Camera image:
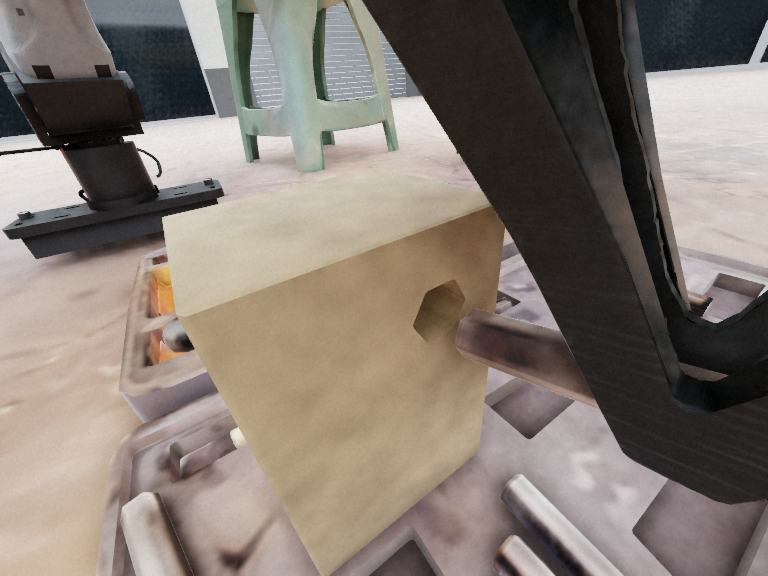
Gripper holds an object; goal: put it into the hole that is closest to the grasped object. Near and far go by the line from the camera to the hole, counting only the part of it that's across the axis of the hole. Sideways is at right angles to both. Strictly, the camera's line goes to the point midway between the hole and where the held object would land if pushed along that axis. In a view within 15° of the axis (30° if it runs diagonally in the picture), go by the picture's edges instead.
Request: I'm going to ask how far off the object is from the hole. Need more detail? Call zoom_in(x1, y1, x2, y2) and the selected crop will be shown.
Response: zoom_in(350, 200, 590, 440)
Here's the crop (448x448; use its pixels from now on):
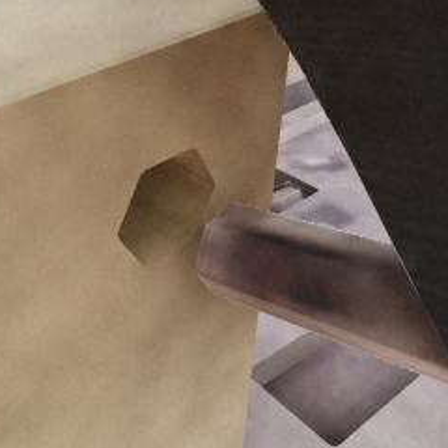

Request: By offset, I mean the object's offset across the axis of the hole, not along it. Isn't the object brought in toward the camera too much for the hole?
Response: No

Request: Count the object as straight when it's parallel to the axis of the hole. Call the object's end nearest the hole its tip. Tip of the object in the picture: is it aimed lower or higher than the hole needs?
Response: lower

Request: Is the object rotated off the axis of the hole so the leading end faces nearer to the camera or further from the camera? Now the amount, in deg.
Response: 4° nearer

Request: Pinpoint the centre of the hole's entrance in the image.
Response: (168, 209)

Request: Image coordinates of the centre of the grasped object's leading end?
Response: (216, 245)

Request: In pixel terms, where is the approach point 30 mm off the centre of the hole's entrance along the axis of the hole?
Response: (428, 381)

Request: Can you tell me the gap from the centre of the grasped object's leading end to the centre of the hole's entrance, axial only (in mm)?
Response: 3.5

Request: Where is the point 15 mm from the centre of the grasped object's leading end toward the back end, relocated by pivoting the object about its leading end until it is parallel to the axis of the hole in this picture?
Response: (325, 319)

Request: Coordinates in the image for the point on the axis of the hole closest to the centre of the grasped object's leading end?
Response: (189, 223)
